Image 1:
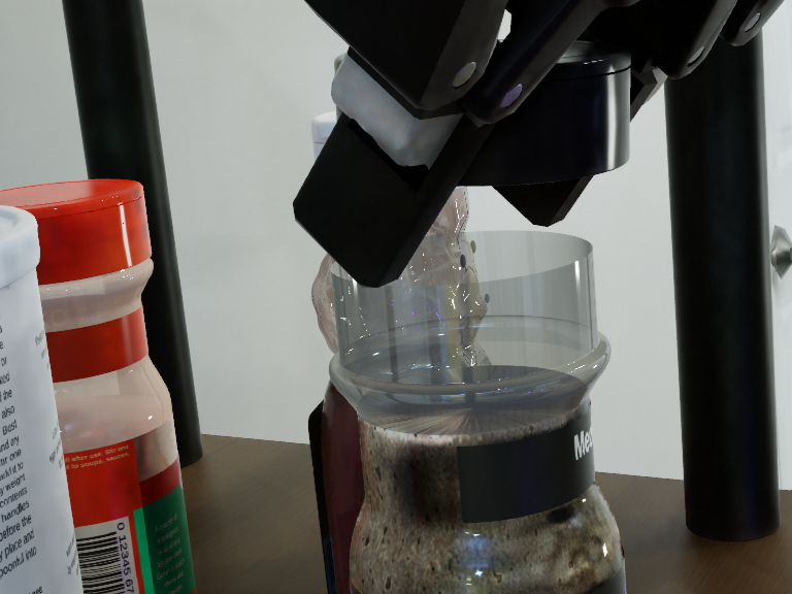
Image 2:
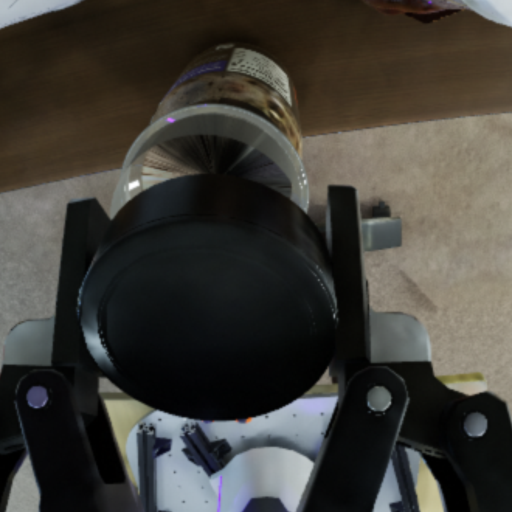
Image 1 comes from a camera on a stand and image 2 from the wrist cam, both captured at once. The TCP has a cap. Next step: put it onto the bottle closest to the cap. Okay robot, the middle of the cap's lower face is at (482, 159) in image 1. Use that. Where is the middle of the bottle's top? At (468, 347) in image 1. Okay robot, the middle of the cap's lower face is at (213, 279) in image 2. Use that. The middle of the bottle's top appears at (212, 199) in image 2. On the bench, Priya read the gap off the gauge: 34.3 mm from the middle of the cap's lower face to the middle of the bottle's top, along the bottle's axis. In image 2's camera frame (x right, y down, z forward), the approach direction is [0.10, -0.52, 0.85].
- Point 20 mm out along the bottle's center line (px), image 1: (459, 240)
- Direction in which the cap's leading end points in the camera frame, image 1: [0.03, 0.97, 0.26]
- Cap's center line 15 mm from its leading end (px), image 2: (207, 323)
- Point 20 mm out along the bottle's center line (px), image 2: (204, 233)
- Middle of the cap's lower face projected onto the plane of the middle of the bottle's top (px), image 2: (225, 212)
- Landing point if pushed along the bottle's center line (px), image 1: (496, 344)
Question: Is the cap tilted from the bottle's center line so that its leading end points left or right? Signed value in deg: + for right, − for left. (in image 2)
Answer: -1
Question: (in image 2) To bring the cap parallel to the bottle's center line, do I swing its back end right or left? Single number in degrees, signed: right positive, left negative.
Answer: -1
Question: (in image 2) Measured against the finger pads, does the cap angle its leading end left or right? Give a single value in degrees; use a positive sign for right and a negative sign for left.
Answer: 0
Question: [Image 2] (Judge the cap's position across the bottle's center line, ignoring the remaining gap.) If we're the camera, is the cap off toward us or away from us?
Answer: away from us
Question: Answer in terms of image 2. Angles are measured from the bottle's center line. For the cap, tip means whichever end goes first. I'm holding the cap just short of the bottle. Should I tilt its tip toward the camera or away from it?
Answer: Away from the camera.
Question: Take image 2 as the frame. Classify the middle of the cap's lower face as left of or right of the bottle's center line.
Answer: Right
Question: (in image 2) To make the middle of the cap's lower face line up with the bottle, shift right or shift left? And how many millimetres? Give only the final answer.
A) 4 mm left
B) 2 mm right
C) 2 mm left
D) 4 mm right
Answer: A
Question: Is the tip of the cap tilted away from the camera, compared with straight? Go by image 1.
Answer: Yes
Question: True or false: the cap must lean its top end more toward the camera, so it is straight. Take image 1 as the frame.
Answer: False
